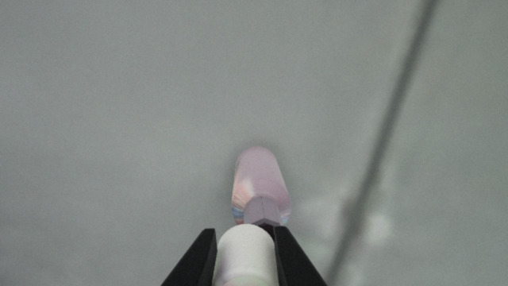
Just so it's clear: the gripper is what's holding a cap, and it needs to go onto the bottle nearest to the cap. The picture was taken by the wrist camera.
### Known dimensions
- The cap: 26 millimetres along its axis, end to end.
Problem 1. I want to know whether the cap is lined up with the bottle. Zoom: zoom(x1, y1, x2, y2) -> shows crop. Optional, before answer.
zoom(180, 146, 320, 286)
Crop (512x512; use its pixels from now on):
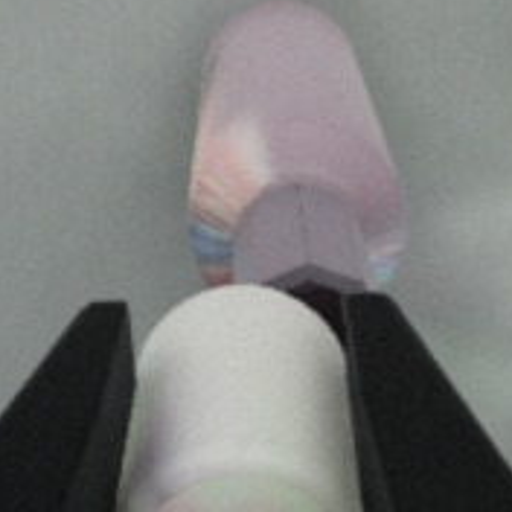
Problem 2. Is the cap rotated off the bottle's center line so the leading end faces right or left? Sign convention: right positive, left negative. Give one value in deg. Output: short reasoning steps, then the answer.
Leading end at [242, 376]
10 mm back along its center line: [241, 441]
If it were straight, that would be at [242, 433]
The difference has a component of 1.5 px left
At about 13.67 px/mm, that's 1.5 / 13.67 = 0.1 mm
Its tail end leans asin(0.1 / 10) = 1° that way, so its leading end points right
Answer: 1
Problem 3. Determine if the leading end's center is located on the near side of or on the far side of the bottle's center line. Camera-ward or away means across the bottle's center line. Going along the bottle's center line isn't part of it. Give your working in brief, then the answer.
Leading end at [242, 376], bottle at [310, 337]
Gap along the axis ≈ 4.1 mm
Pushed straight on, it lands at [242, 355]
Its miss has a component of 14.1 px to the far side
Scale that way ≈ 11.5 px/mm
Offset = 14.1 / 11.5 = 1.2 mm
Answer: far side
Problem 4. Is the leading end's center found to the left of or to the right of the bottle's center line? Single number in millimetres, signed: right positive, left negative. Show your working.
Leading end at [242, 376], bottle at [310, 337]
Gap along the axis ≈ 4.1 mm
Pushed straight on, it lands at [242, 355]
Its miss has a component of 69.2 px left
Scale that way ≈ 12.15 px/mm
Offset = 69.2 / 12.15 = 5.7 mm
Answer: -5.7
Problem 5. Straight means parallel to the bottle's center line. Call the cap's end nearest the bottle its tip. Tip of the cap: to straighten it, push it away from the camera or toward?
Away
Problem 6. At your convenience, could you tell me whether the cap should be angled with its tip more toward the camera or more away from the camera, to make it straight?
Away
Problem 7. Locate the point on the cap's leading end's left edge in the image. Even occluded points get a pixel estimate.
[137, 382]
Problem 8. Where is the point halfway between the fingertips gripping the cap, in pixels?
[240, 360]
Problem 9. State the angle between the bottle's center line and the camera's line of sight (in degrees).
23
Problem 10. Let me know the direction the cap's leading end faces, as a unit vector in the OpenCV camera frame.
[-0.01, -0.22, 0.98]
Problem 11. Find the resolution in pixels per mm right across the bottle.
12.2
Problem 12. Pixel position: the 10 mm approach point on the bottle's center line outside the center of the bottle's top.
[316, 389]
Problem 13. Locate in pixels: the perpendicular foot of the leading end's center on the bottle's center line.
[313, 357]
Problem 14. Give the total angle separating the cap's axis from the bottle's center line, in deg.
3
